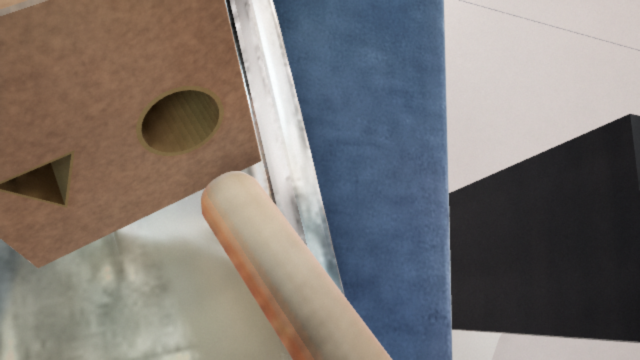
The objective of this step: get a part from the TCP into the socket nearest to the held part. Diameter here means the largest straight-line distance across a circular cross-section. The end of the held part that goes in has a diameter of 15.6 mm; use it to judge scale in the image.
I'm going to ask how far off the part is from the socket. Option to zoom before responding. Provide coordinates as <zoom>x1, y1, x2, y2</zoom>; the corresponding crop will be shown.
<zoom>70, 10, 410, 350</zoom>
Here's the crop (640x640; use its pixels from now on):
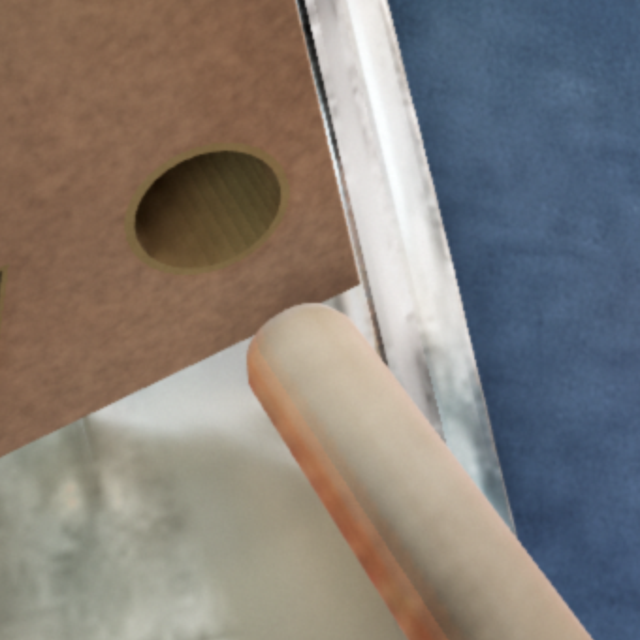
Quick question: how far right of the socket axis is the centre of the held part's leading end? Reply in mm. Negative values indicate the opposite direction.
0.8
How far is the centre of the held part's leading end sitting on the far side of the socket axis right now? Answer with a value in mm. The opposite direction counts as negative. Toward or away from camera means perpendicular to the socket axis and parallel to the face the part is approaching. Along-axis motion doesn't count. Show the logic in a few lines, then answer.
Leading end at (286, 331), socket at (210, 212)
Gap along the axis ≈ 23.6 mm
Pushed straight in, it lands at (221, 218)
Its miss has a component of 10.5 px away from the camera
Scale that way ≈ 4.95 px/mm
Offset = 10.5 / 4.95 = 2.1 mm
Answer: 2.1
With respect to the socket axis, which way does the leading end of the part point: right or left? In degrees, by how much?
3° left
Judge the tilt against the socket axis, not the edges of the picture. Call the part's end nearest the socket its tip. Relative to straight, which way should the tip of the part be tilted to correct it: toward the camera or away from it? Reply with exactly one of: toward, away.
toward
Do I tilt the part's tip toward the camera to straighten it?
Yes.
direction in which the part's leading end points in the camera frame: [-0.56, -0.65, 0.52]
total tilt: 4°
